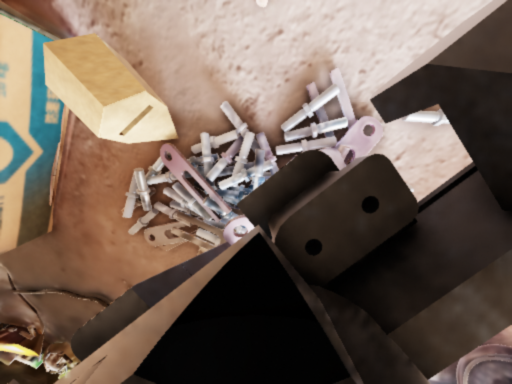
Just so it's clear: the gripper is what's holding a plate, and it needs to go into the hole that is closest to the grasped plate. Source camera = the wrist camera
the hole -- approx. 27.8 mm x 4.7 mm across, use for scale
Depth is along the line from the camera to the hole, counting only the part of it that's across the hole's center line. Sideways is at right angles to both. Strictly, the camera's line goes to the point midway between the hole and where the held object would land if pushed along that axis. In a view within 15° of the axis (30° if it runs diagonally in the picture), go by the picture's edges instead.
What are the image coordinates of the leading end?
(230, 220)
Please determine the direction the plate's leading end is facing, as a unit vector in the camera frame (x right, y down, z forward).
[-0.61, -0.70, -0.38]
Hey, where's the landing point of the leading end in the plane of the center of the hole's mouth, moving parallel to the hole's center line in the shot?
(126, 108)
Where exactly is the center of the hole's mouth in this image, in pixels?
(136, 120)
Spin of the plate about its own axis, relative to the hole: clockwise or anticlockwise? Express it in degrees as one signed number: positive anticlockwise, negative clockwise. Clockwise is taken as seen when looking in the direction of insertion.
9
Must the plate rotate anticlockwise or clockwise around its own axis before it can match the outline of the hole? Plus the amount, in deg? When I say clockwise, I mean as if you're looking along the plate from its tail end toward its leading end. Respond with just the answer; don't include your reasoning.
clockwise, 9 deg
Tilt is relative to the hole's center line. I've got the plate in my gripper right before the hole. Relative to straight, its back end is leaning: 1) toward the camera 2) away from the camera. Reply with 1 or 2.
2
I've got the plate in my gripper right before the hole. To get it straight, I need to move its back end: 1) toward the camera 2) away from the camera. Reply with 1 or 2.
1
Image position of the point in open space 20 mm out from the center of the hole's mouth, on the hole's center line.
(158, 144)
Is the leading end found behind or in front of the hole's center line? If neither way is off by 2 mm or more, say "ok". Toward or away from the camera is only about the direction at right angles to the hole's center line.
in front
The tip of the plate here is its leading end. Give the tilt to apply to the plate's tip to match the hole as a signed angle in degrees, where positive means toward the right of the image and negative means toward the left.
+3°
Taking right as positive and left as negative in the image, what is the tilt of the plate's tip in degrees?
-3°
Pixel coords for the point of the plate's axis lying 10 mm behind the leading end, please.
(240, 230)
